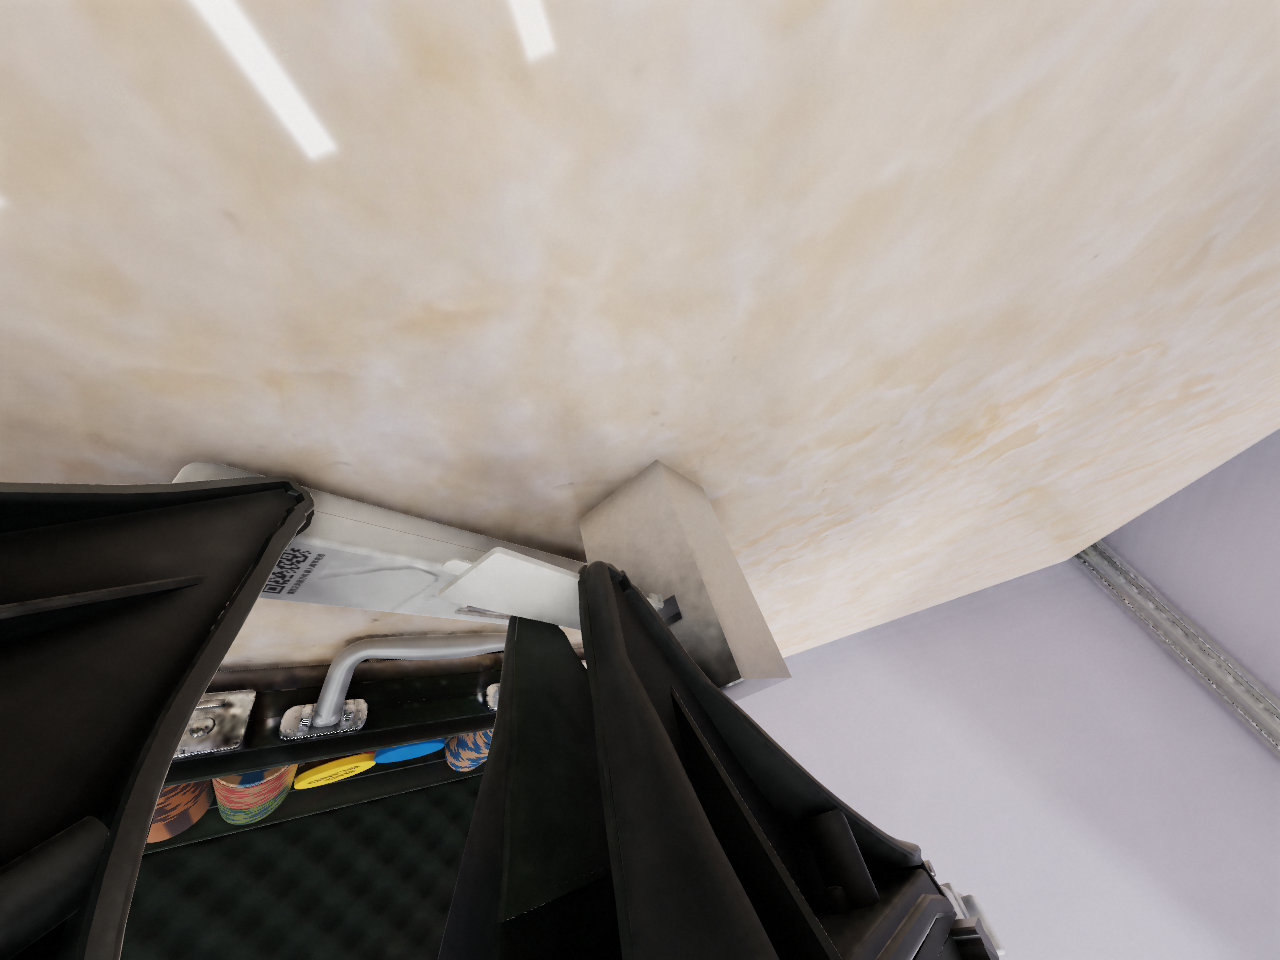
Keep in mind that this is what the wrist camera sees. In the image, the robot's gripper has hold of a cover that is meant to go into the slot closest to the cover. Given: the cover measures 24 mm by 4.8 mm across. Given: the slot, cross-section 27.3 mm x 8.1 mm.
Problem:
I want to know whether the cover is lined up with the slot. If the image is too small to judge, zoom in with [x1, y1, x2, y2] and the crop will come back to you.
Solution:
[420, 380, 770, 730]
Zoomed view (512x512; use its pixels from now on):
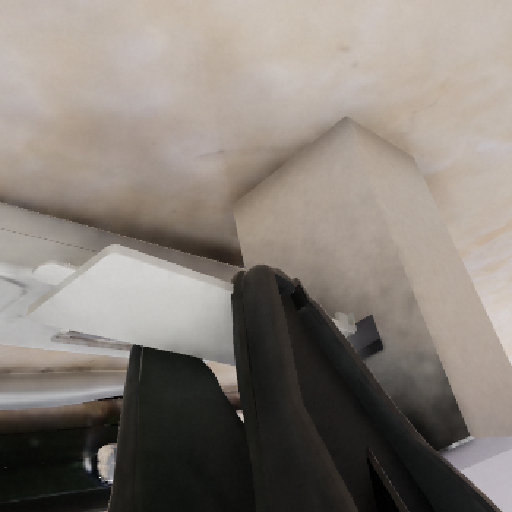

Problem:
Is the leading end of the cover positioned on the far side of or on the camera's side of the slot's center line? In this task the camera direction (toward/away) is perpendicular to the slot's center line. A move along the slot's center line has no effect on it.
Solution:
far side

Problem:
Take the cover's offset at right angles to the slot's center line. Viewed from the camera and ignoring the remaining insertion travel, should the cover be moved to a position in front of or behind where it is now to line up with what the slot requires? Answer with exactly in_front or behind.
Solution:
in_front

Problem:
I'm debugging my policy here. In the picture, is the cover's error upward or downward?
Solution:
Upward

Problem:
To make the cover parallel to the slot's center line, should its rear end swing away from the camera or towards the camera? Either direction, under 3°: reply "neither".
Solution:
neither

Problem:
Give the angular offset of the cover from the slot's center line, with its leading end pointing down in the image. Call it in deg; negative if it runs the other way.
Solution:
+5

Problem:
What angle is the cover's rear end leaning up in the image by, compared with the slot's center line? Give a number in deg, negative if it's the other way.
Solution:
+5
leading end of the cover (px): [315, 345]
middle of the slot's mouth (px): [332, 357]
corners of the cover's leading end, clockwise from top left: [275, 356], [353, 313], [358, 334], [278, 376]
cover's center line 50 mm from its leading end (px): [125, 290]
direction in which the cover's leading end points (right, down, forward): [0.63, 0.41, 0.66]
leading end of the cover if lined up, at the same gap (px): [320, 355]
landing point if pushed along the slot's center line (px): [326, 347]
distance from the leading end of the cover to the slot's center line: 2.8 mm
